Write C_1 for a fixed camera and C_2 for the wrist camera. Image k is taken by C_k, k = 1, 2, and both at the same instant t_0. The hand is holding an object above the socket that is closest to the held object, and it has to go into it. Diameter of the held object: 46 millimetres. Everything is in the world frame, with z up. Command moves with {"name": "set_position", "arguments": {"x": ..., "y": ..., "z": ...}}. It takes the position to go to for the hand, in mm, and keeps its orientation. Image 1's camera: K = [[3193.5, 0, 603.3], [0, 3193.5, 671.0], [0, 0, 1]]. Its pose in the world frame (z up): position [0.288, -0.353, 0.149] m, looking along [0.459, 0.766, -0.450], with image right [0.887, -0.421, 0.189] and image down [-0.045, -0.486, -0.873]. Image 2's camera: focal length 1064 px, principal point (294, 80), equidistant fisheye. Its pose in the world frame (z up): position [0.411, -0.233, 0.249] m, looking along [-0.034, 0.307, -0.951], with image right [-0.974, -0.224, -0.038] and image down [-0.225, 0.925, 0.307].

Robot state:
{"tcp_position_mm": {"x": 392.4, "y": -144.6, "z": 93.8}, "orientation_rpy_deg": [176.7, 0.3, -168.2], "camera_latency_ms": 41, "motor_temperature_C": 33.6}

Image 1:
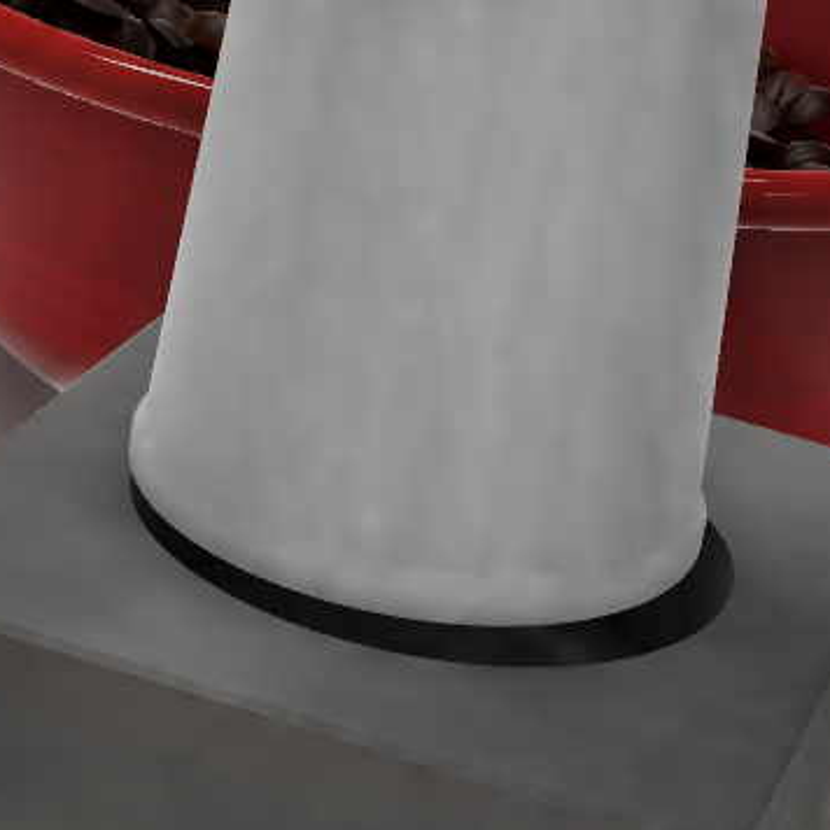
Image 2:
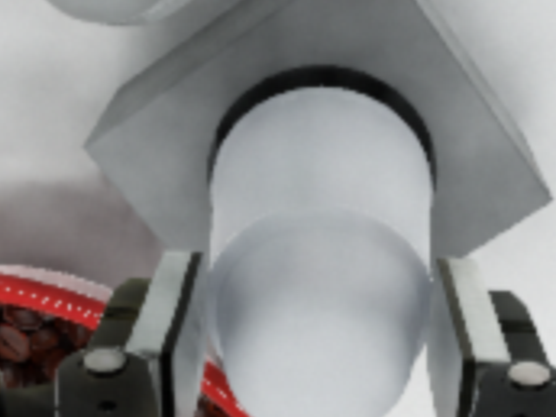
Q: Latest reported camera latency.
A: 41 ms
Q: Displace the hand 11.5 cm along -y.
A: {"name": "set_position", "arguments": {"x": 392.4, "y": -259.6, "z": 93.8}}
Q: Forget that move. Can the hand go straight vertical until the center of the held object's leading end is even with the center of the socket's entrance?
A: {"name": "set_position", "arguments": {"x": 392.4, "y": -144.6, "z": 92.9}}
